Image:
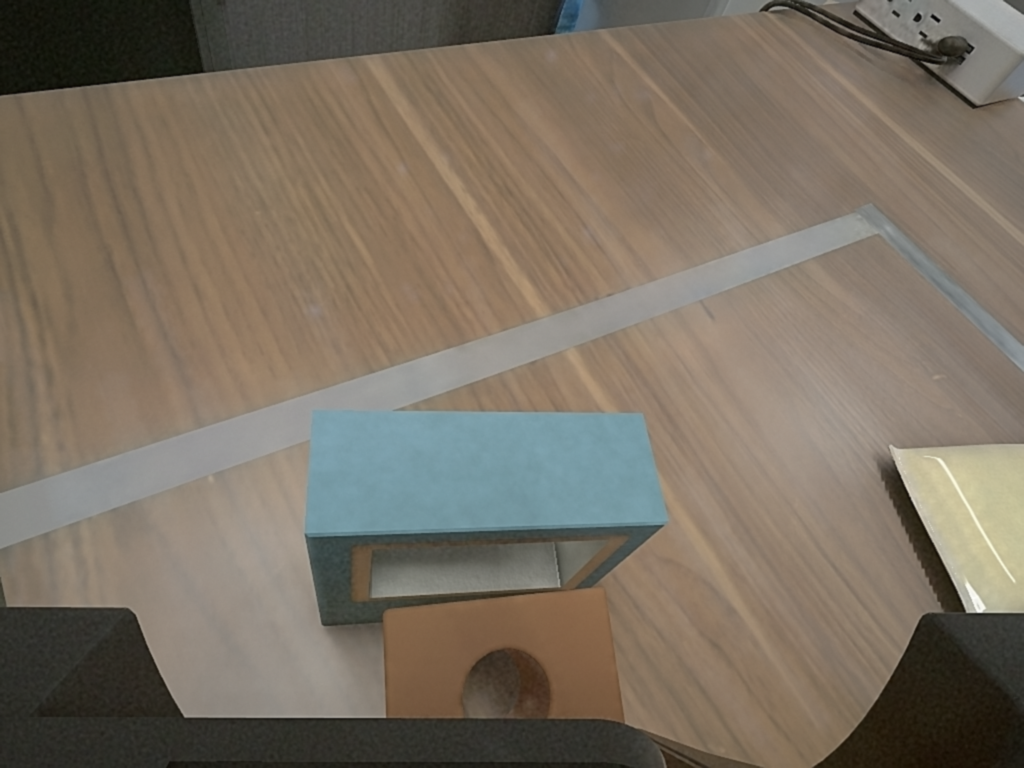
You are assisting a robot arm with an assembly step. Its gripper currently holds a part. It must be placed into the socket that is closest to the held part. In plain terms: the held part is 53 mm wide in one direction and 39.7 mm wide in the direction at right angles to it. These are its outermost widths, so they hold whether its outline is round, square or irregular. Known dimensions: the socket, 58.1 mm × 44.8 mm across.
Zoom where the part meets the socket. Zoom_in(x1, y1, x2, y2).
zoom_in(260, 328, 700, 768)
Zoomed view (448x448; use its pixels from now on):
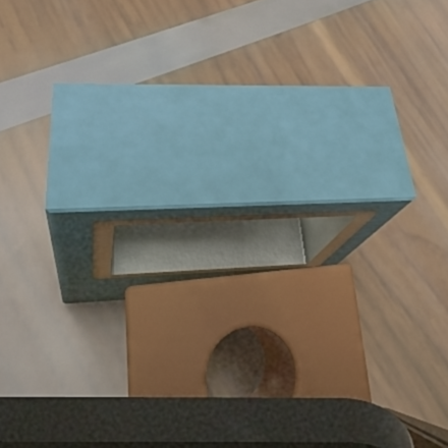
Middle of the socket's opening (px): (225, 247)
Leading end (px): (231, 277)
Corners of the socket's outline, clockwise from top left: (114, 225), (357, 215), (307, 263), (110, 274)
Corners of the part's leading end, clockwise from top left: (124, 286), (352, 262), (311, 270), (127, 290)
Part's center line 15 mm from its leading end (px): (236, 340)
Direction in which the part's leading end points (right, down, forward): [-0.10, -0.93, 0.34]
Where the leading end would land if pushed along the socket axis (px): (228, 247)
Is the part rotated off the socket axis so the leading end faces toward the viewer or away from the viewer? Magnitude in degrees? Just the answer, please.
11 degrees toward
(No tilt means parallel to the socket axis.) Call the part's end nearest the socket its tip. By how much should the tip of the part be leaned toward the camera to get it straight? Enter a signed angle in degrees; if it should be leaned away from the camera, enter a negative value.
-11°
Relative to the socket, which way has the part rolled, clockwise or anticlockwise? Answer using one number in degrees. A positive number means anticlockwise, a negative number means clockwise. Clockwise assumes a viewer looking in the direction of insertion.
+3
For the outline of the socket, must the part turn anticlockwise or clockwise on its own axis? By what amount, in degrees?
3 degrees clockwise
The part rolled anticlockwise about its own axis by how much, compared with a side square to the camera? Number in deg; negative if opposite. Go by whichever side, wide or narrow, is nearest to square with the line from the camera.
-8
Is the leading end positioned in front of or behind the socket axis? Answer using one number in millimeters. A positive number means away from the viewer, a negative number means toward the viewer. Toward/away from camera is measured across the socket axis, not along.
+0.6
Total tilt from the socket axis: 11 degrees
